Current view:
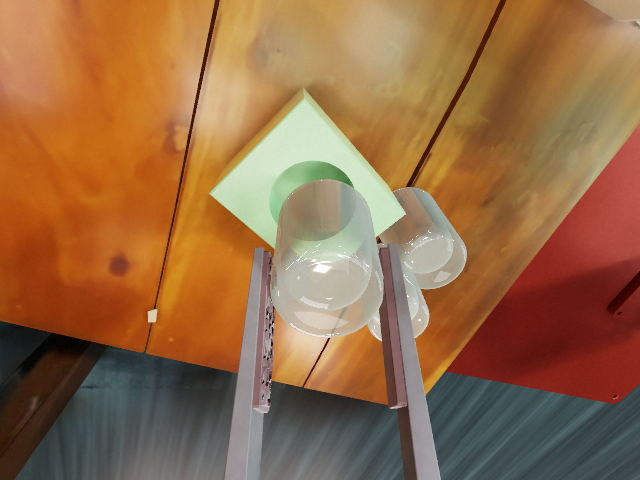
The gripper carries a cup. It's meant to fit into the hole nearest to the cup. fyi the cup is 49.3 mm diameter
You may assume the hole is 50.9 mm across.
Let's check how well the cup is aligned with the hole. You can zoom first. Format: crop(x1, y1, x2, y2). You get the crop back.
crop(190, 130, 410, 350)
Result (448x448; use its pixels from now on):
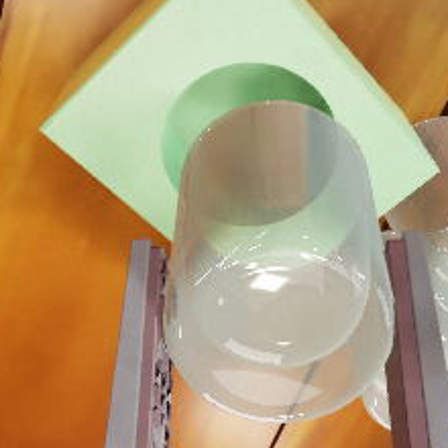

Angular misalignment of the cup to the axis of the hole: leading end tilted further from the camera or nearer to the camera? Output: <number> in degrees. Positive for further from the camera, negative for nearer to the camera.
+4

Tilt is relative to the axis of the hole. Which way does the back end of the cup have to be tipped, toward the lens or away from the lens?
Away from the lens

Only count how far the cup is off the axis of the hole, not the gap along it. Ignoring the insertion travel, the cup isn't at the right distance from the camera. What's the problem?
It's too far from the camera.

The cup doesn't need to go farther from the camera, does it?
No, it doesn't.

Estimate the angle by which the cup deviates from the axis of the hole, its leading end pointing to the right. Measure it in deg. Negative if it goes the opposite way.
+3

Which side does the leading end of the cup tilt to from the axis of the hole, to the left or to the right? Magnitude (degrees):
right, 3°
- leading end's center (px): [274, 191]
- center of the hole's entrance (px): [250, 149]
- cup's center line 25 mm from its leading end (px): [276, 234]
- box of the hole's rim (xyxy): [161, 62, 338, 226]
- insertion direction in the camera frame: [-0.06, -0.49, 0.87]
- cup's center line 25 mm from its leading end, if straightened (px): [282, 241]
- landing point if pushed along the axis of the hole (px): [269, 155]
